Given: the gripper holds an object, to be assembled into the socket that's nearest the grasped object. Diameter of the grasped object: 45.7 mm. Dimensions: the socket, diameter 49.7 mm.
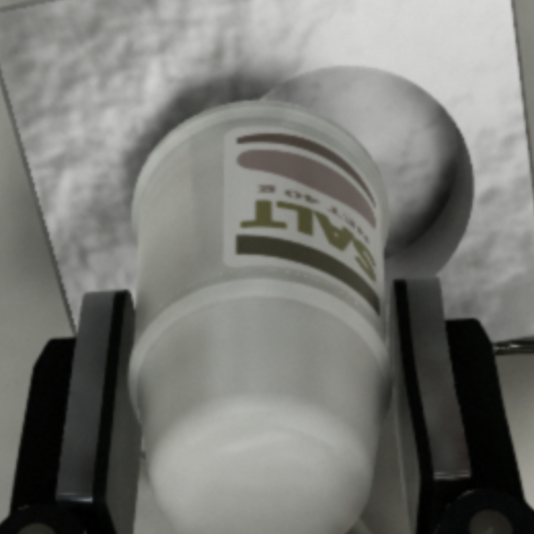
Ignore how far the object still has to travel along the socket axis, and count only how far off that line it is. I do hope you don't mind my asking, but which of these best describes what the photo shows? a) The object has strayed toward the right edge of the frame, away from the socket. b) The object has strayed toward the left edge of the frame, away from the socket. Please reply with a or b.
b
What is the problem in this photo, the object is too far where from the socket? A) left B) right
A
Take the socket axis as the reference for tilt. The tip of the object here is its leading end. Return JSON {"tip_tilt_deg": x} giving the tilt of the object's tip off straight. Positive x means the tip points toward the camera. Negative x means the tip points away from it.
{"tip_tilt_deg": 13}
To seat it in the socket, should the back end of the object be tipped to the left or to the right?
left
